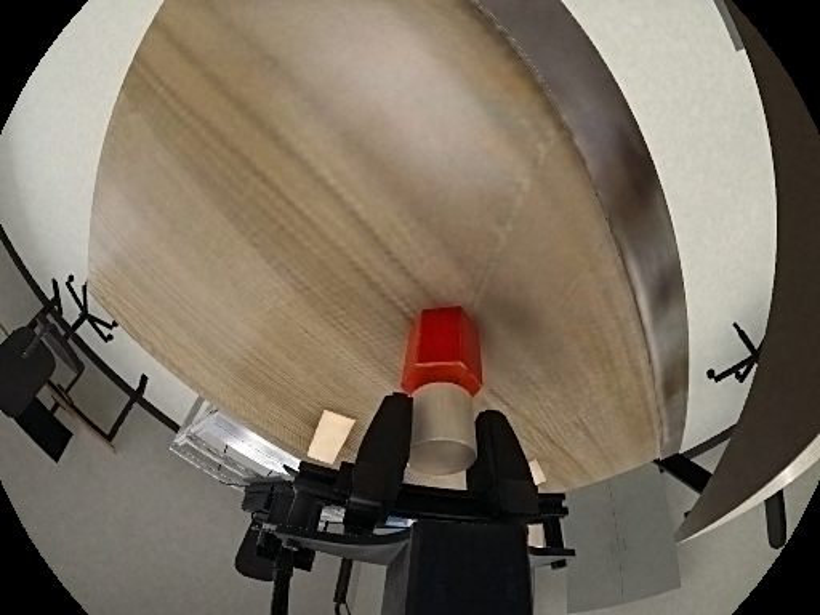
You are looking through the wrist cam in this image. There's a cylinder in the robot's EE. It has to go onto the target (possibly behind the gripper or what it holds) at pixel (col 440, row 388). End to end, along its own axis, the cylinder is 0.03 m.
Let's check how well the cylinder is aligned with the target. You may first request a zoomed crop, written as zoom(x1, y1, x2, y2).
zoom(390, 300, 580, 490)
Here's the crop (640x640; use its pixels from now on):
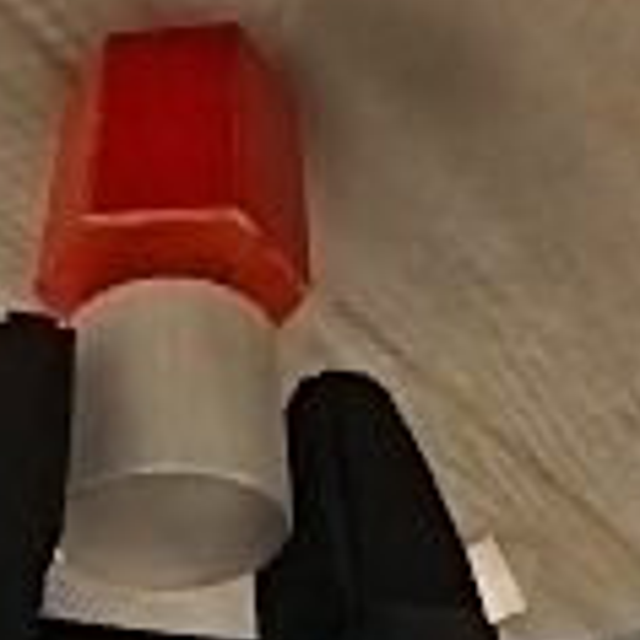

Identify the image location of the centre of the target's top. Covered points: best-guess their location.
[169, 298]

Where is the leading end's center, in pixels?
[169, 350]

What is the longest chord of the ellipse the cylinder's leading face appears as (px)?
215 px

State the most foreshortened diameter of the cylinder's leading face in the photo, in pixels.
139 px

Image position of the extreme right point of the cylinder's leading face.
[277, 351]

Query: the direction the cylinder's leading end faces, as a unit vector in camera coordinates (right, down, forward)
[0.08, -0.51, 0.85]

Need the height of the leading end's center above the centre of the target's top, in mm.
11.9 mm

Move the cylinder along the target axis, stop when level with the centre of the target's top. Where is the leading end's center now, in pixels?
[174, 282]

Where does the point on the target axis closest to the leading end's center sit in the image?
[164, 366]

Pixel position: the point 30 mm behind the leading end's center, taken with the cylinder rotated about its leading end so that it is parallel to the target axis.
[155, 551]

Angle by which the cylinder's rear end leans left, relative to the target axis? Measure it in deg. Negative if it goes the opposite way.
-2

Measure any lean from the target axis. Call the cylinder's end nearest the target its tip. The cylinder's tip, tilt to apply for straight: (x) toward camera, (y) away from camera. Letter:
x

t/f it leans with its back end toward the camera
true

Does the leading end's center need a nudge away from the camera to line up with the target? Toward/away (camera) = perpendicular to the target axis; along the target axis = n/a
yes

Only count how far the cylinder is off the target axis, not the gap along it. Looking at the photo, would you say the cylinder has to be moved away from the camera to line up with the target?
Yes
